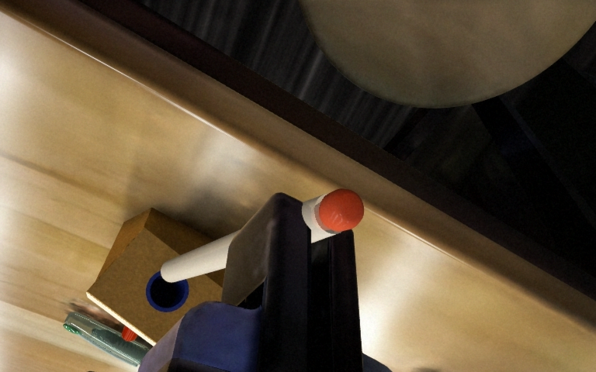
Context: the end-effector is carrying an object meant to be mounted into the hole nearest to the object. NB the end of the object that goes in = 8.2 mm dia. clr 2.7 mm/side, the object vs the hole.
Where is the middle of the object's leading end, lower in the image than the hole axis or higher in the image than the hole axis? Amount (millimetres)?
higher, 5.6 mm
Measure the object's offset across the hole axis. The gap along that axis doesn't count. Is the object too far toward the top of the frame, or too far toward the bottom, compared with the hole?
Too far toward the top
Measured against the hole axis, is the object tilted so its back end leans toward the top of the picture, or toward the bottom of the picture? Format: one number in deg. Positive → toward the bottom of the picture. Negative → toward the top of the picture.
0.4
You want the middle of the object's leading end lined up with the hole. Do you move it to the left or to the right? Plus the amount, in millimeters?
right, 3.6 mm
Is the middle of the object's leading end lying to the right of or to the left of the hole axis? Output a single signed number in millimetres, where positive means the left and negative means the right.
3.6
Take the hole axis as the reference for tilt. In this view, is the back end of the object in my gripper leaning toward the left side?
No
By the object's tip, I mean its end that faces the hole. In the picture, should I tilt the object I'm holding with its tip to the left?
No
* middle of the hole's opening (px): (167, 290)
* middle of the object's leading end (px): (160, 275)
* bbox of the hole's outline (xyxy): [150, 273, 184, 307]
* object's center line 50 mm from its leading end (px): (203, 259)
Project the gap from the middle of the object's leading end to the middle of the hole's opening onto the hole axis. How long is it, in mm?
Unclear from nearly end-on: about 0 to 7 mm. A look from the side would settle it.
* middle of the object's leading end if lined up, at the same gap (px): (168, 289)
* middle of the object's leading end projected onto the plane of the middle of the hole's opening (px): (159, 275)
